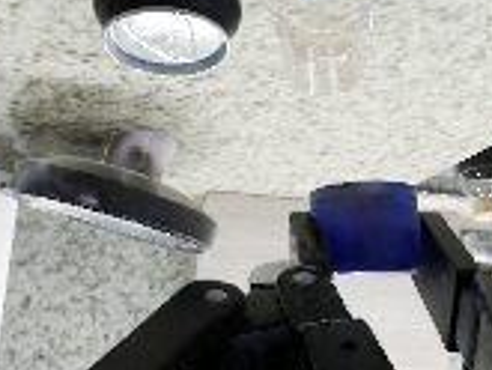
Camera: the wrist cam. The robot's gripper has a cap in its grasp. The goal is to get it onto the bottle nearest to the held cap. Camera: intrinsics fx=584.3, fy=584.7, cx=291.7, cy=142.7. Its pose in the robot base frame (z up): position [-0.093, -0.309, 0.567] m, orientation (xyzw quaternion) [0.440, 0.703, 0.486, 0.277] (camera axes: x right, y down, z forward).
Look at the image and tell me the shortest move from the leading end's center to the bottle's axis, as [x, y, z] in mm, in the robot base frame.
[2.1, -7.9, 0.0]
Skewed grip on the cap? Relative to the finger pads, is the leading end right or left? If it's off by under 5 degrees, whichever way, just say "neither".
neither
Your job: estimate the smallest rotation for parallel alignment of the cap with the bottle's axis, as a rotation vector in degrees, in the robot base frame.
[2, -5, 0]
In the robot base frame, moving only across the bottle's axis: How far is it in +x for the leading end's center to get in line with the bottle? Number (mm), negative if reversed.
+2
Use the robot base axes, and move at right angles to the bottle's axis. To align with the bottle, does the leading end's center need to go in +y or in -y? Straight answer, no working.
-y
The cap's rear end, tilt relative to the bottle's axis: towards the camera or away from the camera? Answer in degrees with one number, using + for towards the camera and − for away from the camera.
-5
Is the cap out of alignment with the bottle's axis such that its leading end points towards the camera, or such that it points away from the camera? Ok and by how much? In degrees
towards, 5 degrees
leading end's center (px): (361, 191)
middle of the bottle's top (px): (326, 78)
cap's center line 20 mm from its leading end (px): (366, 263)
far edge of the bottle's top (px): (328, 96)
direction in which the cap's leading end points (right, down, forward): [-0.03, -0.96, 0.29]
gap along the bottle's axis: 36 mm
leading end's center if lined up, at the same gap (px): (334, 191)
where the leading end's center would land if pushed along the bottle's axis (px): (352, 80)
